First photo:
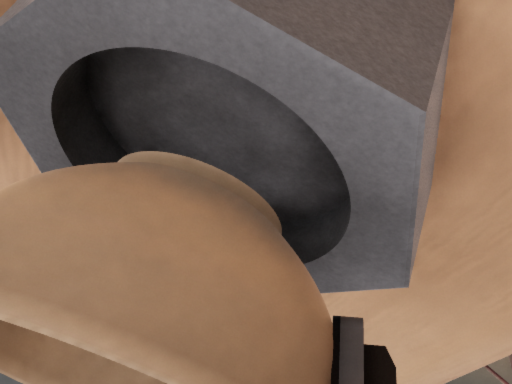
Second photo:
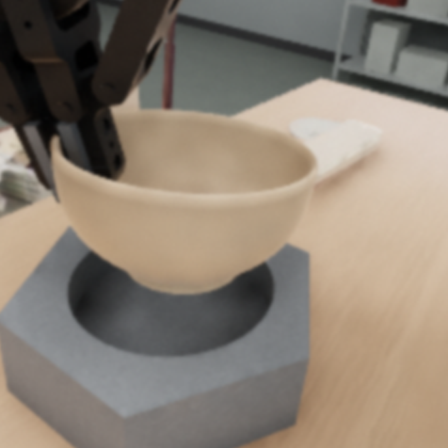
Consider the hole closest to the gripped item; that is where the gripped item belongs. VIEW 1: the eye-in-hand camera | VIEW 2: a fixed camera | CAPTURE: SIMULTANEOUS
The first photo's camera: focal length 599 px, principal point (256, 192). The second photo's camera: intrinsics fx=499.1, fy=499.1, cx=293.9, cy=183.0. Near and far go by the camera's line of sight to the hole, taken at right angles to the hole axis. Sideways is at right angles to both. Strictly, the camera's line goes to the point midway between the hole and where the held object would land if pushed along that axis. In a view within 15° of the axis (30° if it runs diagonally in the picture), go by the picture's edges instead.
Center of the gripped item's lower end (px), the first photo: (196, 206)
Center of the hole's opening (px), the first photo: (195, 177)
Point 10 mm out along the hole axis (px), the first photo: (180, 206)
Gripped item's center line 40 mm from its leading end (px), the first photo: (134, 345)
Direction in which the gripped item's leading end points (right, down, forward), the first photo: [0.32, -0.82, 0.48]
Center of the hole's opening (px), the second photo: (175, 279)
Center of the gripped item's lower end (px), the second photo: (183, 261)
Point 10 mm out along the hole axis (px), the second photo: (176, 260)
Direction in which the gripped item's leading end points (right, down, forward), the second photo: [-0.15, 0.92, 0.36]
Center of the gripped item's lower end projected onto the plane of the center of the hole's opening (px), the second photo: (183, 265)
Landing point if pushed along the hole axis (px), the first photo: (200, 199)

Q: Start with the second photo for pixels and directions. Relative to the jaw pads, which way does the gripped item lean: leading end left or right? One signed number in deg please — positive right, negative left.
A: -11.6

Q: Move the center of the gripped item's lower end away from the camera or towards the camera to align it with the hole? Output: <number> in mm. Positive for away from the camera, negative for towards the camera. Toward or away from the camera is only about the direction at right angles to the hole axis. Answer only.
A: -9.3

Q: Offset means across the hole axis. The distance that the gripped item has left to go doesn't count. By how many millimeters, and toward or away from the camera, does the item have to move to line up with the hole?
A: 9.3 mm toward the camera.

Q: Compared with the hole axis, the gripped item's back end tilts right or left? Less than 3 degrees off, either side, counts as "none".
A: none

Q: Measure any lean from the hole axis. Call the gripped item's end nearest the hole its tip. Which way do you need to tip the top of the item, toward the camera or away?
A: toward

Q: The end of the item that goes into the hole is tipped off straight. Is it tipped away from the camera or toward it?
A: toward
